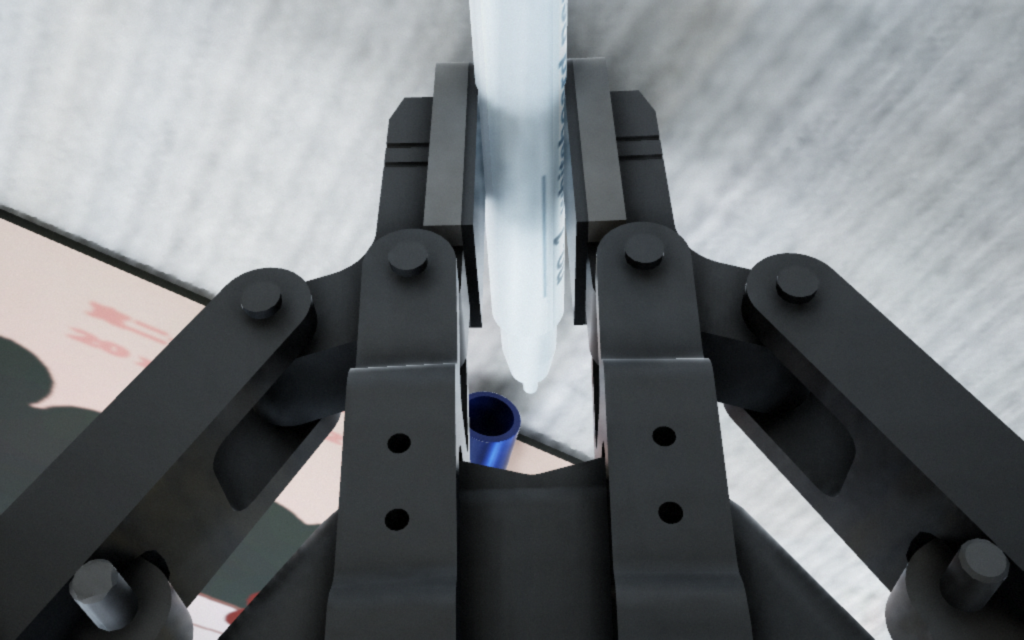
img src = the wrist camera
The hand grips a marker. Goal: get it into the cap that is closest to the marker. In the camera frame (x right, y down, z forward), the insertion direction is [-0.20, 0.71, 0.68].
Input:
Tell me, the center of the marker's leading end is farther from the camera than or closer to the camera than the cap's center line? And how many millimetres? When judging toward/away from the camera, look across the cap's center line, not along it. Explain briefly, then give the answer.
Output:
Leading end at (530, 387), cap at (488, 415)
Gap along the axis ≈ 14.5 mm
Pushed straight in, it lands at (516, 431)
Its miss has a component of 7.5 px closer to the camera
Scale that way ≈ 3.39 px/mm
Offset = 7.5 / 3.39 = 2.2 mm
=> 2.2 mm closer
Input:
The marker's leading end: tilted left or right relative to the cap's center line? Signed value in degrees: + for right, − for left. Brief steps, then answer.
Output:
Leading end at (530, 387)
50 mm back along its center line: (525, 223)
If it were straight, that would be at (588, 201)
The difference has a component of 54.1 px left
At about 5.69 px/mm, that's 54.1 / 5.69 = 9.5 mm
Its back end leans asin(9.5 / 50) = 11° that way, so its leading end points right
=> 11
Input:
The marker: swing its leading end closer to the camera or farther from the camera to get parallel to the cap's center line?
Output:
Closer
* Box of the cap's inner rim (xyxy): [462, 396, 513, 436]
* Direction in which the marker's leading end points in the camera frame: [0.03, 0.62, 0.79]
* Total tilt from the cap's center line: 15°
